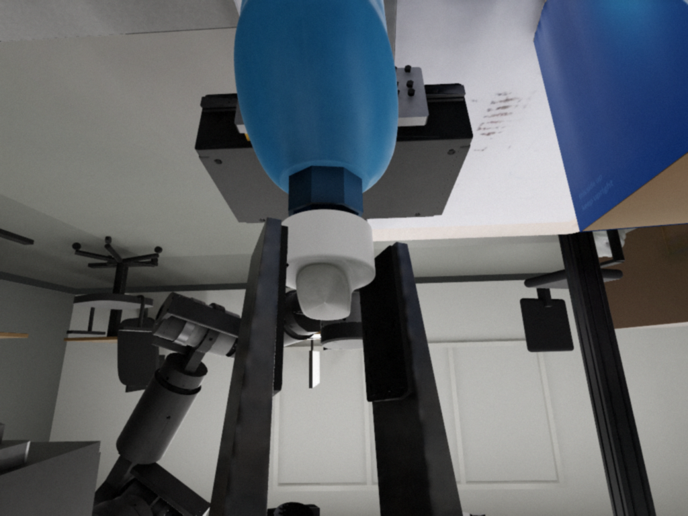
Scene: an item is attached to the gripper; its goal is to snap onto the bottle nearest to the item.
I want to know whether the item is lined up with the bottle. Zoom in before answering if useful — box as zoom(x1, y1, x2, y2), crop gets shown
zoom(220, 170, 380, 330)
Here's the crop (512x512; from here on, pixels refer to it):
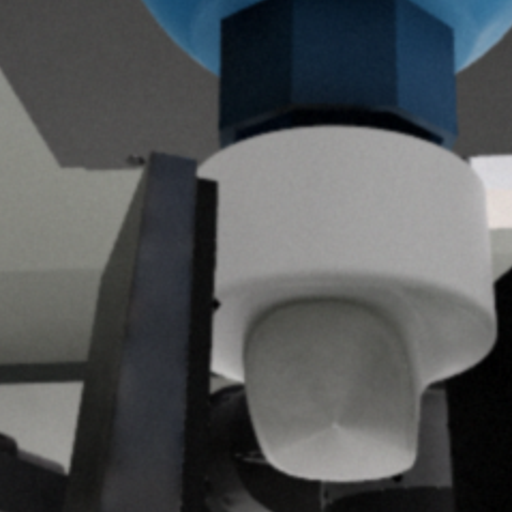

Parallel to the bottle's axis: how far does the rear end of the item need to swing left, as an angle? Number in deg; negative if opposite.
-1

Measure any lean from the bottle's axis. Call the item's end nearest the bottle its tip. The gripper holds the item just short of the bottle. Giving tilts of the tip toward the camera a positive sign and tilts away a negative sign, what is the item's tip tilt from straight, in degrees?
-8°

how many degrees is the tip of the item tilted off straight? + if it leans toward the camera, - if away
-8°

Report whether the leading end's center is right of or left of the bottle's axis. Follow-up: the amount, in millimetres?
right, 0.1 mm

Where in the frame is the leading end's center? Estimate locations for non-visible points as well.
(338, 203)

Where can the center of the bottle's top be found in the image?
(336, 152)

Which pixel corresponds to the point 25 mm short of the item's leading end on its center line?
(335, 432)

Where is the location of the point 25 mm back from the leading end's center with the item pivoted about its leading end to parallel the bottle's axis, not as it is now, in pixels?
(340, 440)

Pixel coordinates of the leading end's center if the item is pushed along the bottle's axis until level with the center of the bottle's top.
(337, 152)

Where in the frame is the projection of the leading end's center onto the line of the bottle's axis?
(337, 203)
